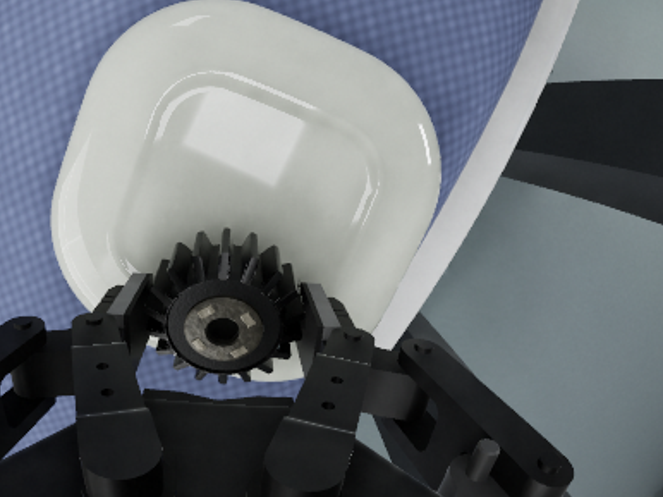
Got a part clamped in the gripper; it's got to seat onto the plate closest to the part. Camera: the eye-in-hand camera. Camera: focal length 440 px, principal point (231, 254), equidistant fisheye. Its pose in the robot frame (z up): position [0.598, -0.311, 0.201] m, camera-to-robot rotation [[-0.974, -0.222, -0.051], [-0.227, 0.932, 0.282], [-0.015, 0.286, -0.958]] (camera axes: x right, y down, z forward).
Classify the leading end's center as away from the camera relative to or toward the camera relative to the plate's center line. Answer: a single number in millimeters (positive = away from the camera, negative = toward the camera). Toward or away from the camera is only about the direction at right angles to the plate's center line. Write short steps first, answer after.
Leading end at (225, 294), plate at (247, 213)
Gap along the axis ≈ 4.9 mm
Pushed straight on, it lands at (226, 289)
Its miss has a component of 76.1 px away from the camera
Scale that way ≈ 2.69 px/mm
Offset = 76.1 / 2.69 = 28.3 mm
So: 28.3
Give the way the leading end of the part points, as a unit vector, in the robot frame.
[0.03, -0.17, -0.98]
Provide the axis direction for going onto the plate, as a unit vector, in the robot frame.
[0.00, 0.00, -1.00]
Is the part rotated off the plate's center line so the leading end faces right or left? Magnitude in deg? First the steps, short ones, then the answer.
Leading end at (225, 294)
20 mm back along its center line: (223, 327)
If it were straight, that would be at (224, 318)
The difference has a component of 0.4 px left
At about 3.16 px/mm, that's 0.4 / 3.16 = 0.1 mm
Its rear end leans asin(0.1 / 20) = 0° that way
So: 0 degrees
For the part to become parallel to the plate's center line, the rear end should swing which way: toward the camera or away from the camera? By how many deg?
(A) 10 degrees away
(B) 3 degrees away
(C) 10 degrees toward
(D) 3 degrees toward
C
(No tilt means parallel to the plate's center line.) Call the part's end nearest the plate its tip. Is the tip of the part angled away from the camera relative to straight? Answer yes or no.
no
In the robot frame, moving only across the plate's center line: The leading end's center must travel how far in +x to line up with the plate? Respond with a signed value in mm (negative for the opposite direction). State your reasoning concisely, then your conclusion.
Move right ≈ 7.0 mm, along [-0.98, -0.21, 0.00]
Move away from the camera ≈ -28.3 mm, along [-0.21, 0.98, 0.00]
x: 7.0 × -0.98 + -28.3 × -0.21 = -0.9 mm
So: -0.9
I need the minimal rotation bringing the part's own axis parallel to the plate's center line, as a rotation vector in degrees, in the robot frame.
[10, 2, 0]
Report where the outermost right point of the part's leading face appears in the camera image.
(298, 295)
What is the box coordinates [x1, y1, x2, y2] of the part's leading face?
[154, 226, 297, 351]
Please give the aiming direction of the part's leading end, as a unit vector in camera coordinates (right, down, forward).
[0.02, -0.45, 0.89]
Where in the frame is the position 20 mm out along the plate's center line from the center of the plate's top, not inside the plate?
(248, 226)
